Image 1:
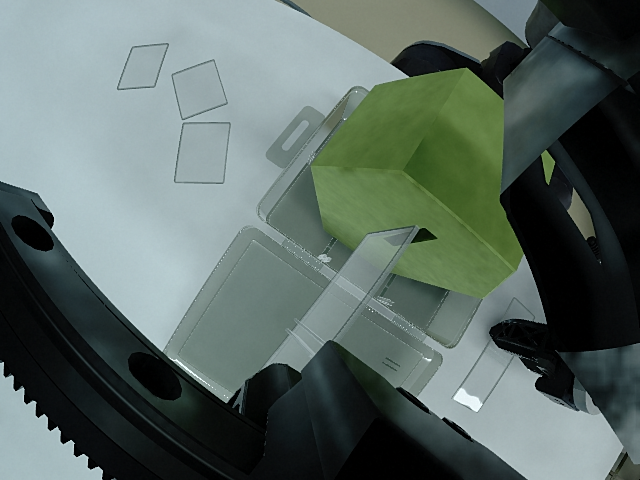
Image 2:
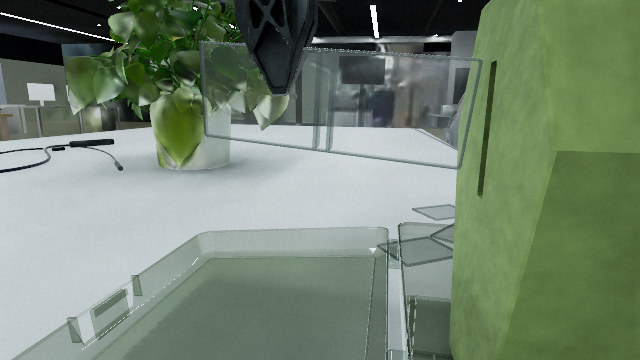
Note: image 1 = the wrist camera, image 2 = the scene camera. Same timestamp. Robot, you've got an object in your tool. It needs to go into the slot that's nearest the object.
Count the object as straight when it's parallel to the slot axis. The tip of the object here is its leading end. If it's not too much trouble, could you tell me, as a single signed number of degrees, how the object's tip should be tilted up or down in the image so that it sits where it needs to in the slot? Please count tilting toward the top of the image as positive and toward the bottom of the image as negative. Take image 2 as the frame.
+5°
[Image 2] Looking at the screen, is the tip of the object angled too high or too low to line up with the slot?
Too low
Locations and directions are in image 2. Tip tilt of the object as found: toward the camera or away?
As found, the tip is tilted 4° toward the camera.
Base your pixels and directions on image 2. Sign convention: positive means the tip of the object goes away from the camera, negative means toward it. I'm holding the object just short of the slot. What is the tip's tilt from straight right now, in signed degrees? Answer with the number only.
-4
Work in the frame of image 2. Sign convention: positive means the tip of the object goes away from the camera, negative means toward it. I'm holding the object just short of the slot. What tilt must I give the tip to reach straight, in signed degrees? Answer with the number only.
4
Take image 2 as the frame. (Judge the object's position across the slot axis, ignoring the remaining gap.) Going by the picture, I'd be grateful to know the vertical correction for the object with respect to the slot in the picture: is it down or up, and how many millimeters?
Down, 5 mm
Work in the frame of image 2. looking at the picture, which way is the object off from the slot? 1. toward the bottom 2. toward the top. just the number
2
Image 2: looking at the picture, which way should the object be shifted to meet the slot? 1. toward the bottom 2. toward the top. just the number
1
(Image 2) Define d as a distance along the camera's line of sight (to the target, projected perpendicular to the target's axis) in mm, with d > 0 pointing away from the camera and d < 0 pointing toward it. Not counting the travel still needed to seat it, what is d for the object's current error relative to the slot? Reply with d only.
9
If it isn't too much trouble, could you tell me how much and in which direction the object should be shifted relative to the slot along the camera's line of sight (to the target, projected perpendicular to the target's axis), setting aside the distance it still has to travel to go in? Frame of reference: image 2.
9 mm toward the camera
